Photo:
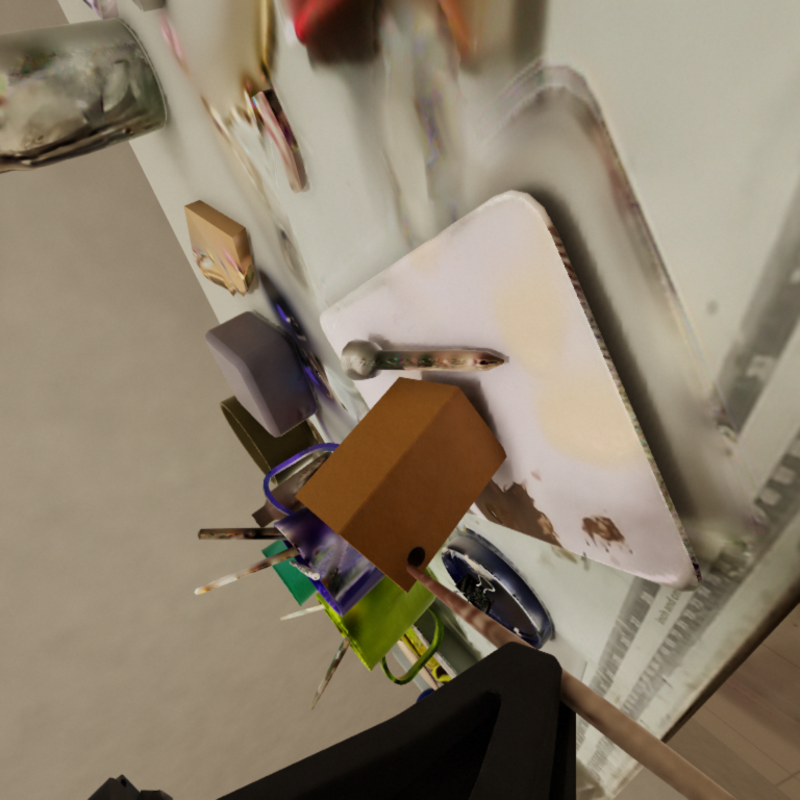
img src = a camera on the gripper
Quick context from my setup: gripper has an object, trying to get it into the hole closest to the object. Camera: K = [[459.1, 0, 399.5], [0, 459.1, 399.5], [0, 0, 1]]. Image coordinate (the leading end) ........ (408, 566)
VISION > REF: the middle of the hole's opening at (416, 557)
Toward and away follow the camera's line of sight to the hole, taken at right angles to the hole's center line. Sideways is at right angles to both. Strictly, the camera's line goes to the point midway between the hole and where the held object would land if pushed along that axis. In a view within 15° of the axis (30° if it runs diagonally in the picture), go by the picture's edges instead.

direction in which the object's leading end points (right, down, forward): [-0.41, 0.00, 0.91]
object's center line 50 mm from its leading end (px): (481, 623)
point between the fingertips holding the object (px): (542, 663)
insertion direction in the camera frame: [-0.54, -0.13, 0.83]
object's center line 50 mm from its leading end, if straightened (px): (500, 638)
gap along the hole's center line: 2 mm
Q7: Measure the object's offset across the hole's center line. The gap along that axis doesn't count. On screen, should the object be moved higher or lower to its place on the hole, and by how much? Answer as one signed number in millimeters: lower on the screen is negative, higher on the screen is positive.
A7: +5 mm
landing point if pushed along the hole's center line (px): (405, 565)
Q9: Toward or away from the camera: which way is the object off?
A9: Toward the camera
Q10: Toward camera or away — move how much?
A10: 2 mm away from the camera.
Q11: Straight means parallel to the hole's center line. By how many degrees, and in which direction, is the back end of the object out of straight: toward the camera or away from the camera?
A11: 12°, toward the camera
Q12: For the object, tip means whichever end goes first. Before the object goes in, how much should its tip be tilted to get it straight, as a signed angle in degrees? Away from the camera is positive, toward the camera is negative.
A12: -12°
